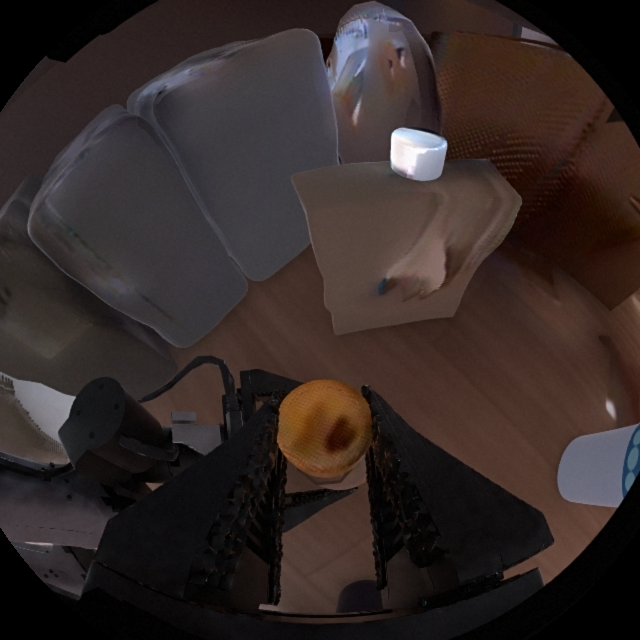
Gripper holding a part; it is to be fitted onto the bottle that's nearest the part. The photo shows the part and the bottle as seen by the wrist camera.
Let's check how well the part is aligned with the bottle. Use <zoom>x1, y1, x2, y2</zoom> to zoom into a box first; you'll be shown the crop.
<zoom>250, 360, 410, 520</zoom>
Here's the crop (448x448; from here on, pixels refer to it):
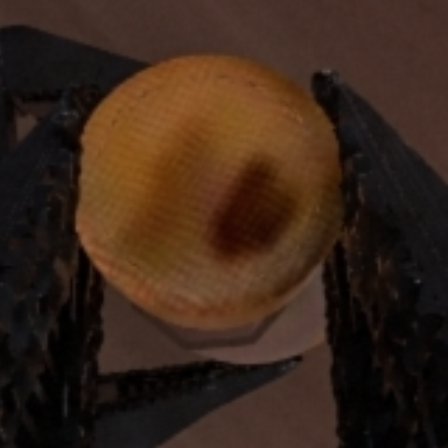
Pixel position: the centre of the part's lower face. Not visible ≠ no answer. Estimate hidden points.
(211,214)
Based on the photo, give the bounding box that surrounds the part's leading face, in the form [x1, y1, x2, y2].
[94, 106, 329, 329]
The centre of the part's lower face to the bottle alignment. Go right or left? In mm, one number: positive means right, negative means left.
-1.5
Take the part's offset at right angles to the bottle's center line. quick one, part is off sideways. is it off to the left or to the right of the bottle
to the right
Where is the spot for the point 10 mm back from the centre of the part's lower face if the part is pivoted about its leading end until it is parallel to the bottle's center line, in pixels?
(201,215)
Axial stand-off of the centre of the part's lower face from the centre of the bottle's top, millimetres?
Hard to tell from nearly end-on: probably 8 to 20 mm. A look from the side would help.
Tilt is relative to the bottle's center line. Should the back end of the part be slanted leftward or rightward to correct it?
It should be slanted leftward.
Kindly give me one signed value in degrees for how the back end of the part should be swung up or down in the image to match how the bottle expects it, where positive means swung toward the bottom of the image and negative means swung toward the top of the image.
+14°
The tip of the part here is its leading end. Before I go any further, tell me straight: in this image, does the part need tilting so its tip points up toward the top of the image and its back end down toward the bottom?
Yes
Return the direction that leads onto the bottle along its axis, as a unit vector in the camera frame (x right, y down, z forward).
[0.15, 0.41, 0.90]
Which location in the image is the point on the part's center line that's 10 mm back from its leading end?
(209,197)
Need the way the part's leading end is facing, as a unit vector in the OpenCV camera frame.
[0.04, 0.62, 0.79]
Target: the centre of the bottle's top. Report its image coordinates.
(210,269)
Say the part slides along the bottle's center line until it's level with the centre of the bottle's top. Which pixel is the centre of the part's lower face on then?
(219,213)
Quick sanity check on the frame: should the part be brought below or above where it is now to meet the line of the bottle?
Below
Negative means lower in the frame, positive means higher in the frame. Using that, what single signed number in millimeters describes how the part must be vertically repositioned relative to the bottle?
-8.5 mm
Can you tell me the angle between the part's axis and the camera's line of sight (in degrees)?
13
